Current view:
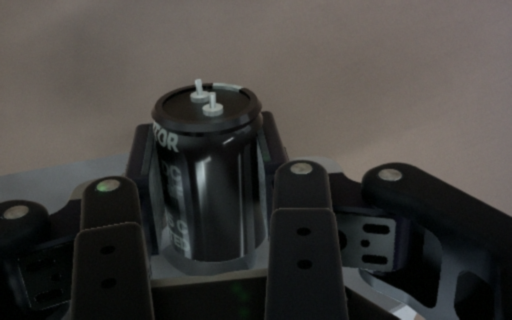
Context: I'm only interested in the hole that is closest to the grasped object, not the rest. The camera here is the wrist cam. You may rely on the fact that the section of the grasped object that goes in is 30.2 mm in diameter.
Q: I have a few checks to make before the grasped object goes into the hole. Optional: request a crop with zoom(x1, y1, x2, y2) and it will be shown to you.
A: zoom(60, 10, 370, 320)
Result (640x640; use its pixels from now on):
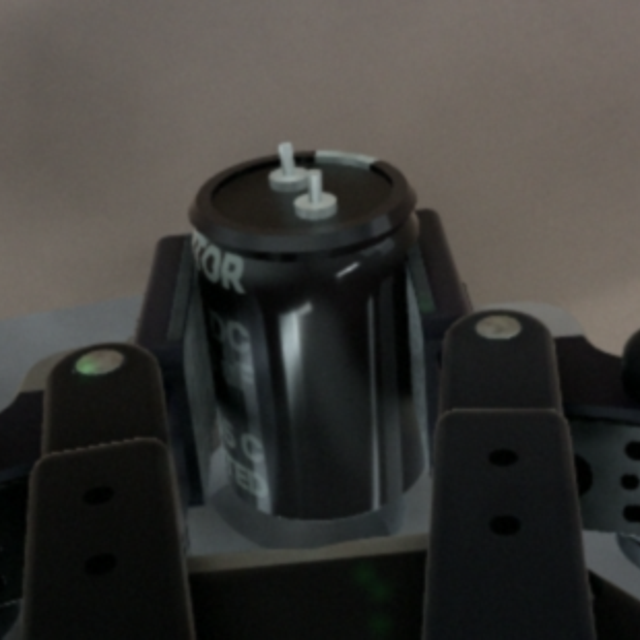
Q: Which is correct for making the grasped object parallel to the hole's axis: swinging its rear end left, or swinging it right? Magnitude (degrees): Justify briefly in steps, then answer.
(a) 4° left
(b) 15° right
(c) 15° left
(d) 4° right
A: Leading end at (326, 460)
30 mm back along its center line: (311, 284)
If it were straight, that would be at (368, 290)
The difference has a component of 56.8 px left
At about 7.3 px/mm, that's 56.8 / 7.3 = 7.8 mm
Its rear end leans asin(7.8 / 30) = 15° that way, so its leading end points right
So: b
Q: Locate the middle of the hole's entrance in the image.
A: (308, 487)
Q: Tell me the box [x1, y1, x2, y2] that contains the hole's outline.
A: [205, 424, 407, 559]
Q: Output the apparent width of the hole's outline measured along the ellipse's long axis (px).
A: 206 px
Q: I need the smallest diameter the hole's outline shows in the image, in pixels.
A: 131 px
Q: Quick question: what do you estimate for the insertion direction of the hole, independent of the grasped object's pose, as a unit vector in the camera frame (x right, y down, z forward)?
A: [-0.22, 0.84, 0.49]
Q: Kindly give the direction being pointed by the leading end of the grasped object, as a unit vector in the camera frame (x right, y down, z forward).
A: [0.04, 0.87, 0.49]
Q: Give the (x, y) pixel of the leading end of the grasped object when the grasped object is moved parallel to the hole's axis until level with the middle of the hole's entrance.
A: (320, 488)
